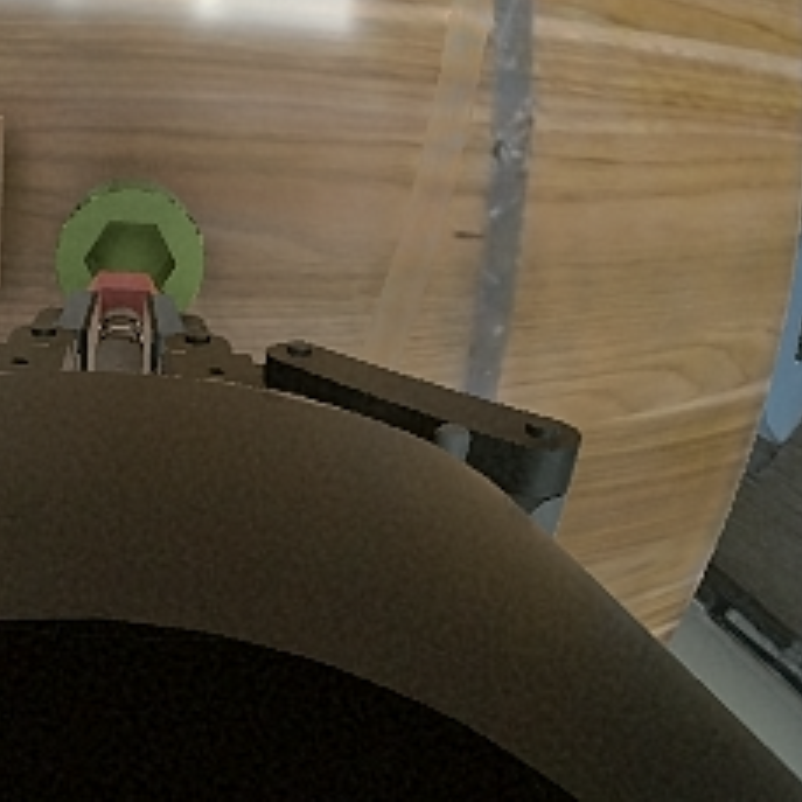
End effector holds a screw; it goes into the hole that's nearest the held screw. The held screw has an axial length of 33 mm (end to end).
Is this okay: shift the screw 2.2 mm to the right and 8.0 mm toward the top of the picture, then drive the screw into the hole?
No. Swing the screw's back end 5.2 degrees toward the top of the picture, pivoting on its leading end. Then make that move, and slide it straight in.
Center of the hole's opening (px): (130, 262)
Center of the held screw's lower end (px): (121, 310)
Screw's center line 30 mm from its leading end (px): (119, 358)
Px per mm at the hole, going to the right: 3.3
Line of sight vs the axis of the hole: 13.5 degrees
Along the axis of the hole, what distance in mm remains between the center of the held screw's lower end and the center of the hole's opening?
Hard to tell when looking along the axis: roughly 19 to 41 mm. A side view would help.
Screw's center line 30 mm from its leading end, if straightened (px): (120, 348)
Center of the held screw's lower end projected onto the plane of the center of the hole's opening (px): (122, 287)
